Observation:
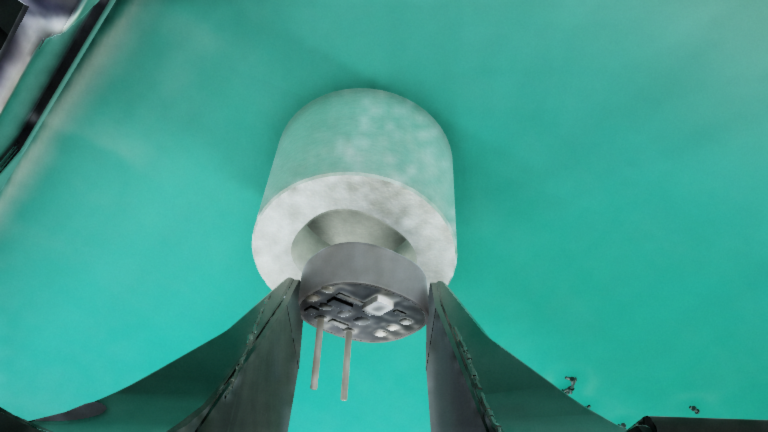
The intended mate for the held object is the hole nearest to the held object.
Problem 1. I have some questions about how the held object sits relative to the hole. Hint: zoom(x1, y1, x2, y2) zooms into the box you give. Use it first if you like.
zoom(260, 150, 540, 430)
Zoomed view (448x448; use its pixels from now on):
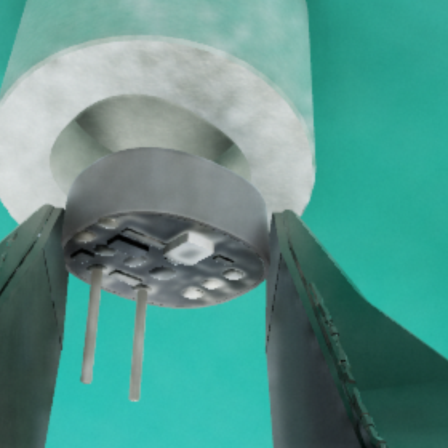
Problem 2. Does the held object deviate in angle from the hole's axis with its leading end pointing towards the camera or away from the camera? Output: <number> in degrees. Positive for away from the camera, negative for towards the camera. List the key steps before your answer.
If it were straight, the held object would be seen about 44° from end-on
It's seen about 60° from end-on
Its back end leans 60 - 44 = 16° away from the camera, so its leading end points towards the camera
Answer: -16
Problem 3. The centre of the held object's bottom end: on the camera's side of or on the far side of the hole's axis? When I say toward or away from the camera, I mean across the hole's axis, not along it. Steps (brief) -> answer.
Leading end at (168, 195), hole at (150, 171)
Gap along the axis ≈ 7.4 mm
Pushed straight in, it lands at (171, 159)
Its miss has a component of 14.3 px towards the camera
Scale that way ≈ 5.21 px/mm
Offset = 14.3 / 5.21 = 2.7 mm
Answer: camera's side
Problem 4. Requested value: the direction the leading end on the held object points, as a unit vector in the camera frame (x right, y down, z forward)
[0.04, -0.82, 0.57]
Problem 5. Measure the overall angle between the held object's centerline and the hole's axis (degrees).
16°
